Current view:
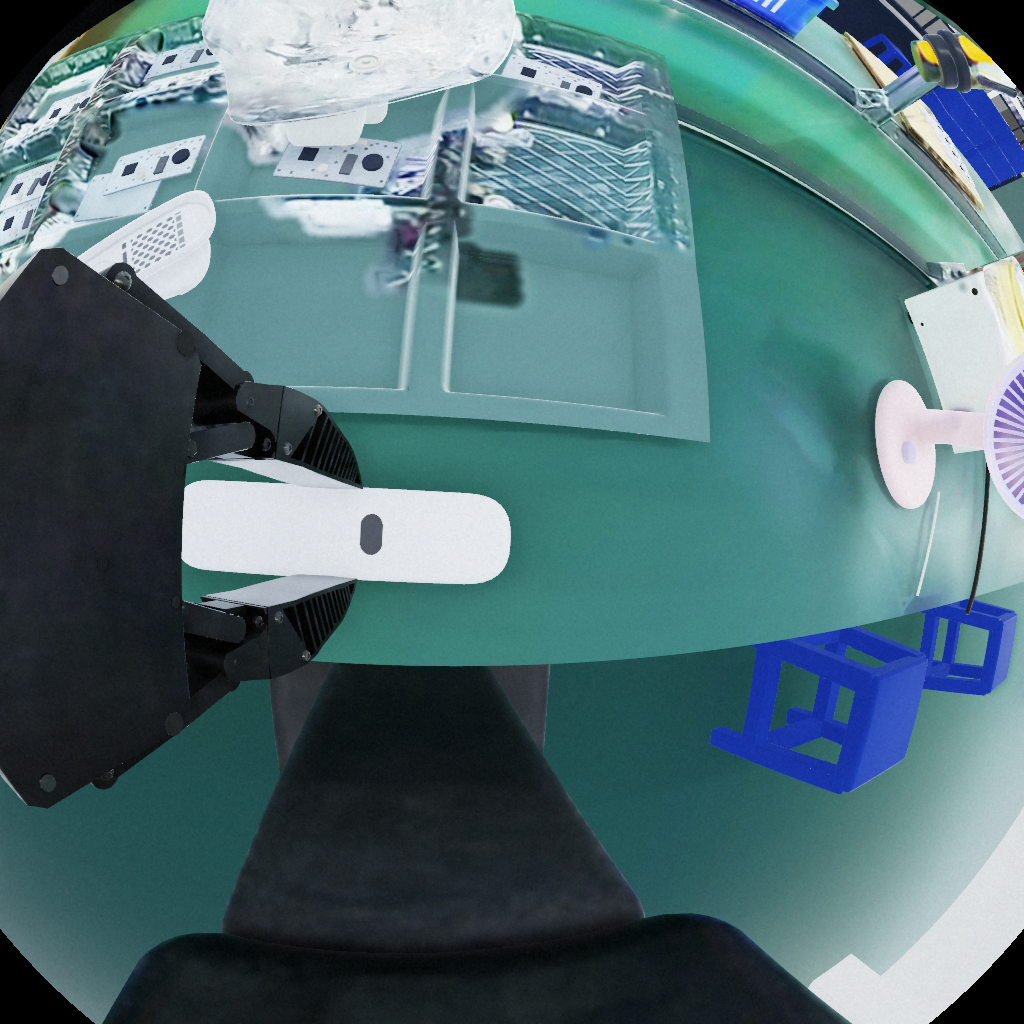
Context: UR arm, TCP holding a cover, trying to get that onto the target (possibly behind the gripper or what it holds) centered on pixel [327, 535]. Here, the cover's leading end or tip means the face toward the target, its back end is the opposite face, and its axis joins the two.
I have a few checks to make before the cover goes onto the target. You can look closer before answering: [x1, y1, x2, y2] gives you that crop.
[130, 230, 750, 850]
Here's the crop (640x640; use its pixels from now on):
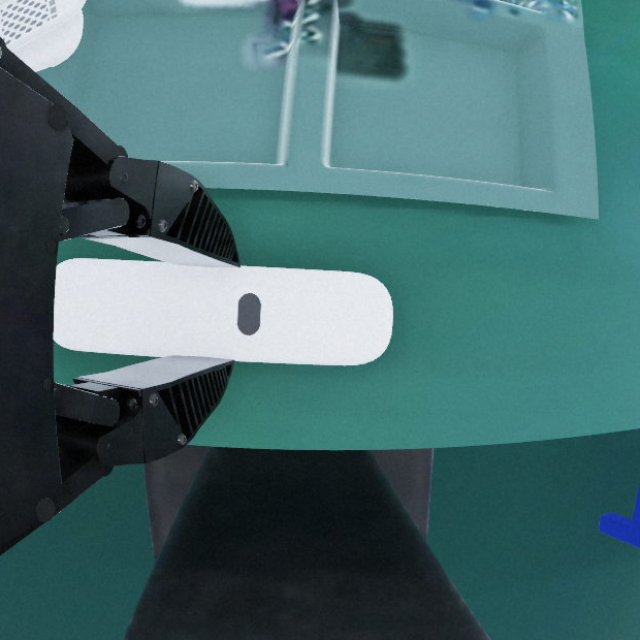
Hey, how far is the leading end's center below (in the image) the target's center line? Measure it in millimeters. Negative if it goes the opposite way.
-1.8
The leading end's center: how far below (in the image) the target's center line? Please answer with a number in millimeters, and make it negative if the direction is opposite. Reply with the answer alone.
-1.8
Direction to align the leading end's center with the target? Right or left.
Left
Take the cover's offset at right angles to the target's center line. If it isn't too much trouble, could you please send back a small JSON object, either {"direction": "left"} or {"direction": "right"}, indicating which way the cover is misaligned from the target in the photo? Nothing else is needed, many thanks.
{"direction": "right"}
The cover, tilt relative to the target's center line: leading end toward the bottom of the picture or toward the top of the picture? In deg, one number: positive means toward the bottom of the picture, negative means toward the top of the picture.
1
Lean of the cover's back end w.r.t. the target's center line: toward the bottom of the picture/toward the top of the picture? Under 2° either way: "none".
none
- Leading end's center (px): (207, 311)
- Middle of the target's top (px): (203, 315)
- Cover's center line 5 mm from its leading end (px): (205, 311)
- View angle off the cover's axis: 11°
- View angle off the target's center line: 10°
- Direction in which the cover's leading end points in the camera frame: [-0.21, 0.03, 0.98]
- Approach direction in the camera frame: [-0.23, 0.01, 0.97]
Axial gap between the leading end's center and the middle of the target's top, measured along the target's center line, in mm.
Can't tell exactly from nearly end-on: probably 0 to 11 mm. A look from the side would settle it.
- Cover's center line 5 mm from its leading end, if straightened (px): (205, 312)
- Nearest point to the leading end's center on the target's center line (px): (202, 316)
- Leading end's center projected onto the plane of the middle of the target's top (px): (208, 311)
